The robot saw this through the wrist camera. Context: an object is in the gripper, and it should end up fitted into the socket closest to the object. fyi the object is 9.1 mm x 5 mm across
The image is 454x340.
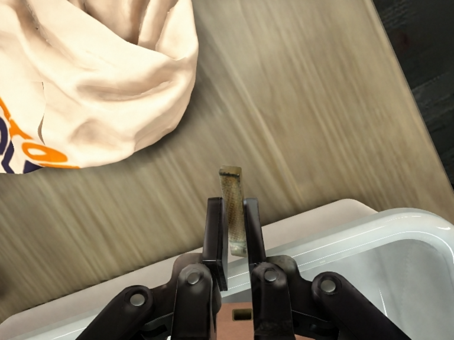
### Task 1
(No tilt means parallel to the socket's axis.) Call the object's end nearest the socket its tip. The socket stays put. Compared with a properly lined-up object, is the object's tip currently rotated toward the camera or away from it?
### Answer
The tip is rotated 8° away from the camera.
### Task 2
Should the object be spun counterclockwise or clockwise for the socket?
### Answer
Counterclockwise
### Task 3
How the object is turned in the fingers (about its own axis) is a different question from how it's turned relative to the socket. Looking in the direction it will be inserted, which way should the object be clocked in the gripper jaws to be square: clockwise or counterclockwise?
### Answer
Counterclockwise
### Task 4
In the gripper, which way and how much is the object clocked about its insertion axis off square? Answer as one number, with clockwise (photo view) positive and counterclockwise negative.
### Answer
14°
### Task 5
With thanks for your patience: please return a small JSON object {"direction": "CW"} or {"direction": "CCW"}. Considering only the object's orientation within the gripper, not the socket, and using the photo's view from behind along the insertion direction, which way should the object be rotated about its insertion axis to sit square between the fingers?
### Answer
{"direction": "CCW"}
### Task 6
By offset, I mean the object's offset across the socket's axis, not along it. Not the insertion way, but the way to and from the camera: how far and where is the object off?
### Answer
2.4 mm too close to the camera
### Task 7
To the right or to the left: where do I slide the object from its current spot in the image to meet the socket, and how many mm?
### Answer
To the left, 1.7 mm
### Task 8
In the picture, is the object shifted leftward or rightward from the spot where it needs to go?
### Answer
It's shifted rightward.
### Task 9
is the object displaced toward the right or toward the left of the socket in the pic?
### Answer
toward the right
